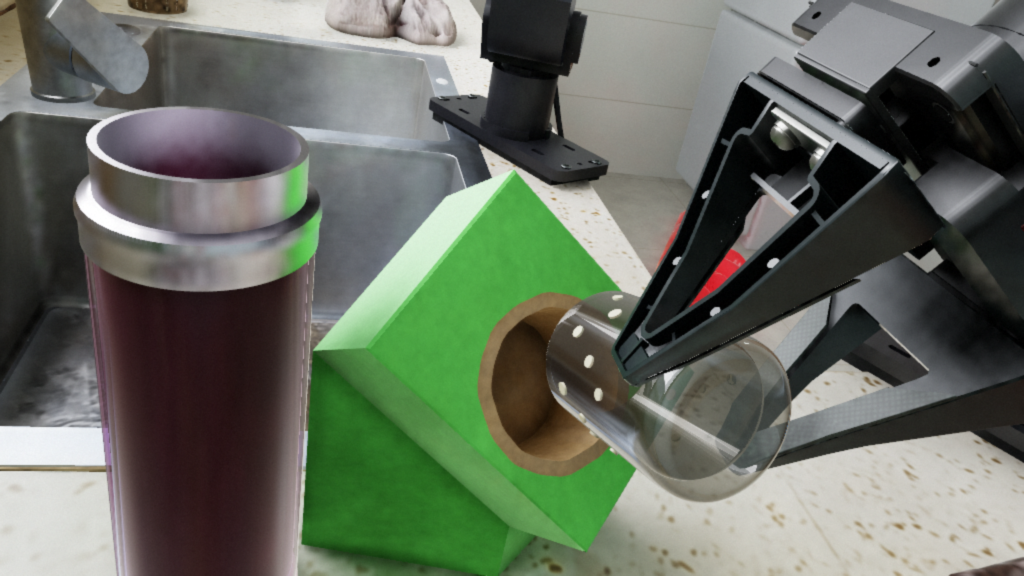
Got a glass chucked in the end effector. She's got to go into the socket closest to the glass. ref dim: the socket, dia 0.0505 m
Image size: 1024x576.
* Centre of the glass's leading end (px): (602, 354)
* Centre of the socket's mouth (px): (558, 383)
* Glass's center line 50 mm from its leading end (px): (697, 407)
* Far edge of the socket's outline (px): (618, 383)
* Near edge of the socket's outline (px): (491, 383)
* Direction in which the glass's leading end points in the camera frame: [-0.41, -0.21, 0.89]
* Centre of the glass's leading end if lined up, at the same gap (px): (576, 384)
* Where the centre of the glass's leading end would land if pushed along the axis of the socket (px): (583, 354)
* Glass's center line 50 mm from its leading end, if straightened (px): (715, 352)
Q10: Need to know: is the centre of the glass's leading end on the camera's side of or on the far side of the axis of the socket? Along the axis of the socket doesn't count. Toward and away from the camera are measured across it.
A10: Far side
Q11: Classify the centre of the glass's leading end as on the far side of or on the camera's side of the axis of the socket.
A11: Far side
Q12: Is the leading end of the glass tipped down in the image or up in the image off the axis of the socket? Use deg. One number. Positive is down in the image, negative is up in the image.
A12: -17
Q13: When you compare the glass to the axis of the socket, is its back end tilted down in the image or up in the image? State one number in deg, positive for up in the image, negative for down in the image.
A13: -17
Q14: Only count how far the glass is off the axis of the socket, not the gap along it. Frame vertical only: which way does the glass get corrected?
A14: Toward the bottom
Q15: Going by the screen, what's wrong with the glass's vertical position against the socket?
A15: It's high
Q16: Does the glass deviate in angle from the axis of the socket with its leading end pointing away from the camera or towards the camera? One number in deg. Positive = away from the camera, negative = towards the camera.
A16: 5
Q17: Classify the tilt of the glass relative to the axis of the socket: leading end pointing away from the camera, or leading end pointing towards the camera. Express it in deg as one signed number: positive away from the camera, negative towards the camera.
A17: 5
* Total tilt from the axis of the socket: 18°
